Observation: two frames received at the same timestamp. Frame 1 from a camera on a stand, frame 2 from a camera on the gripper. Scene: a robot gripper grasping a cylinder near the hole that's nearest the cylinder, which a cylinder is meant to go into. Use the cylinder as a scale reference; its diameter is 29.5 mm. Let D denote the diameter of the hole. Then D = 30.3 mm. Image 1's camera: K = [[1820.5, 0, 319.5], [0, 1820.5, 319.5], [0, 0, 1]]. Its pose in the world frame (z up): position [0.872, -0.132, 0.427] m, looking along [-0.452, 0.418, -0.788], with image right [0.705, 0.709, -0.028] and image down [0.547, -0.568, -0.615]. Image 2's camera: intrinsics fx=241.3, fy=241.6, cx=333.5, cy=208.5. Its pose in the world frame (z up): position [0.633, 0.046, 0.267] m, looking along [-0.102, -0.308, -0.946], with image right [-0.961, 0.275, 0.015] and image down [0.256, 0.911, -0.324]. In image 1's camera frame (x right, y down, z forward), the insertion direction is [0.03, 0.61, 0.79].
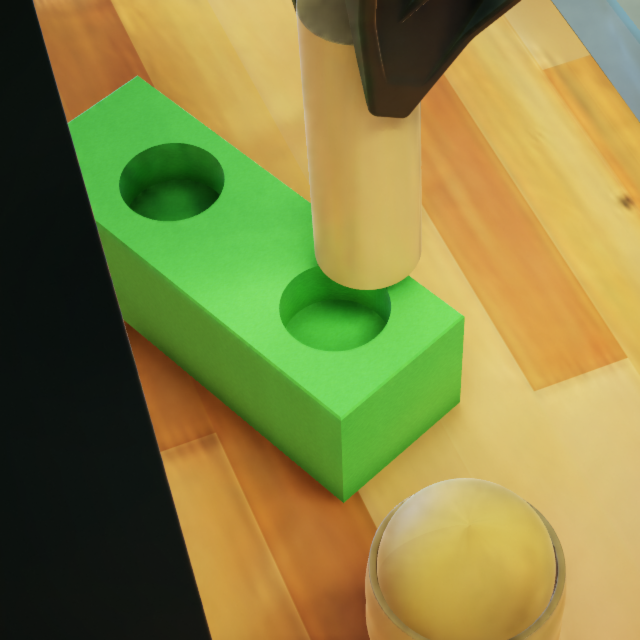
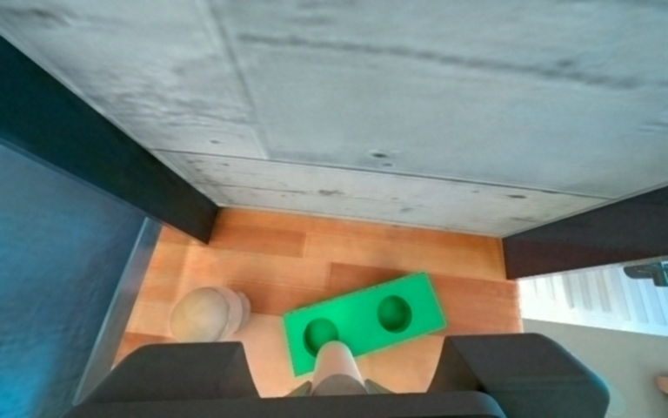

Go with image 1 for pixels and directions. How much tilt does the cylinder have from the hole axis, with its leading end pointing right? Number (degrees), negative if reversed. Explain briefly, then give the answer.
Leading end at (368, 248)
50 mm back along its center line: (362, 121)
If it were straight, that would be at (366, 121)
The difference has a component of 3.8 px left
At about 3.93 px/mm, that's 3.8 / 3.93 = 1.0 mm
Its back end leans asin(1.0 / 50) = 1° that way, so its leading end points right
=> 1

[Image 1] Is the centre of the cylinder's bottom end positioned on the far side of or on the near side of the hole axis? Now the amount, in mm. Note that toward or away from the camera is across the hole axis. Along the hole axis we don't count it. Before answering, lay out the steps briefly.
Leading end at (368, 248), hole at (335, 306)
Gap along the axis ≈ 2.5 mm
Pushed straight in, it lands at (368, 254)
Its miss has a component of 51.6 px to the far side
Scale that way ≈ 2.83 px/mm
Offset = 51.6 / 2.83 = 18.2 mm
=> Far side, 18.2 mm
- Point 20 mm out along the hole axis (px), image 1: (333, 259)
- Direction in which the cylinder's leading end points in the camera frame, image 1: [0.05, 0.62, 0.79]
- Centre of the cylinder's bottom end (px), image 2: (334, 361)
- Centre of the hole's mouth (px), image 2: (320, 337)
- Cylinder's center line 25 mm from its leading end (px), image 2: (335, 370)
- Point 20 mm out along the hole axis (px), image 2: (319, 342)
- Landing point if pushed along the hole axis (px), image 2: (334, 360)
